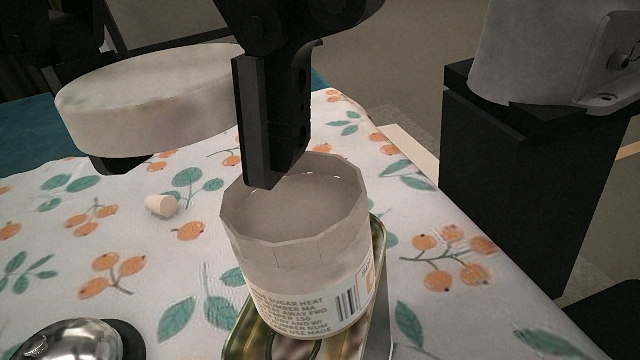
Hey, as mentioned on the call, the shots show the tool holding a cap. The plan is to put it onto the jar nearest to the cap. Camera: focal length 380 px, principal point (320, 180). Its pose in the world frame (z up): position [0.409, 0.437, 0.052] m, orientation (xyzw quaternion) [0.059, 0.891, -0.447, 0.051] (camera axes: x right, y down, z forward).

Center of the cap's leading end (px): (174, 111)
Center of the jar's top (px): (292, 191)
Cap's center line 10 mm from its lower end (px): (162, 79)
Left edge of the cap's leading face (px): (77, 135)
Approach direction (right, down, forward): [0.14, 0.79, 0.60]

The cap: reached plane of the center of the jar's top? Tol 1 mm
No
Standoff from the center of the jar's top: 0.031 m
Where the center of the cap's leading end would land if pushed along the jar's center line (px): (207, 190)
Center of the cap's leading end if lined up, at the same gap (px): (271, 107)

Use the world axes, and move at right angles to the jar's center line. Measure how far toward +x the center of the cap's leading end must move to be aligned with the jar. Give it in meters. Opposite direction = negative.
-0.030

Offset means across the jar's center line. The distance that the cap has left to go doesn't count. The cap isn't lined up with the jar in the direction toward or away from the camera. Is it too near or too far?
Too far

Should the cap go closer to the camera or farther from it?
Closer

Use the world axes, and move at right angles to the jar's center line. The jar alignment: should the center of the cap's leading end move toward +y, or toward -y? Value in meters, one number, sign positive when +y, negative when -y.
0.008

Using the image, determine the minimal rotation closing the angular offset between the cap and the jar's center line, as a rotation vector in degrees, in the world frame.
[-4, 1, 0]

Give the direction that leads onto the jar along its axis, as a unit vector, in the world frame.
[0.00, 0.00, -1.00]

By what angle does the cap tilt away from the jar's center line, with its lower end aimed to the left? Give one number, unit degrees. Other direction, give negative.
2

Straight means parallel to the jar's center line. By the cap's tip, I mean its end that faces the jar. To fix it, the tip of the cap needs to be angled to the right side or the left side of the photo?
It needs to be angled to the right side.

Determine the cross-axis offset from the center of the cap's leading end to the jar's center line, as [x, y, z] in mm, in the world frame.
[-29.9, 7.8, 0.0]
